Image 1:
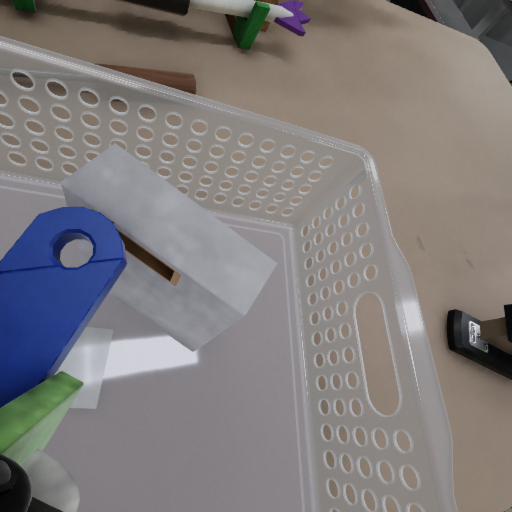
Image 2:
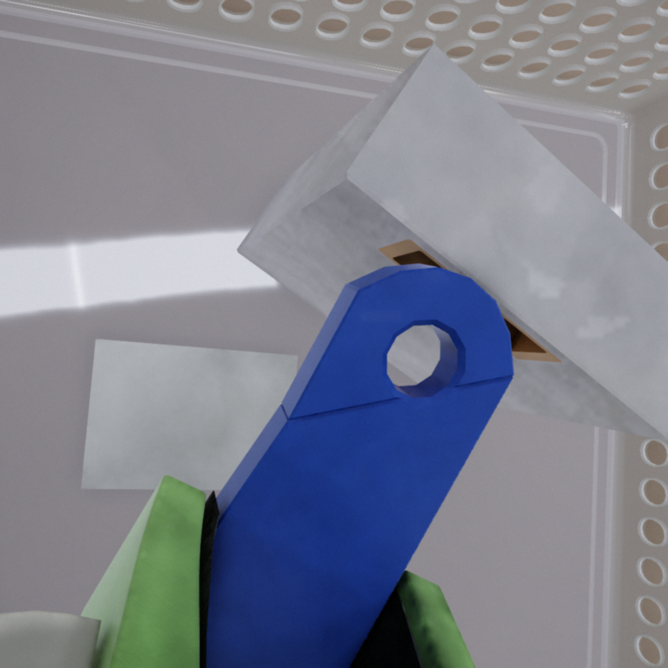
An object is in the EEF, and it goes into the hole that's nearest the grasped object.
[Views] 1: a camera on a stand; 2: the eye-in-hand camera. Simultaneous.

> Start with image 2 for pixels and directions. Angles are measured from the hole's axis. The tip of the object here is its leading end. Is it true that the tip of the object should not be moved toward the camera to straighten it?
Yes
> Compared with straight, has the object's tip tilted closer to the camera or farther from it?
Closer to the camera.
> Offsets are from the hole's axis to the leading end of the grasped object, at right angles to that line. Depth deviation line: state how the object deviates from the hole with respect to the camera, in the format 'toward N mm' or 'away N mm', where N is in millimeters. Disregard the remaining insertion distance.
toward 17.9 mm
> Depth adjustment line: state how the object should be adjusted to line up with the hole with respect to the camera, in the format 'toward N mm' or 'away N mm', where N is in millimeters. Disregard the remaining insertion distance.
away 17.9 mm
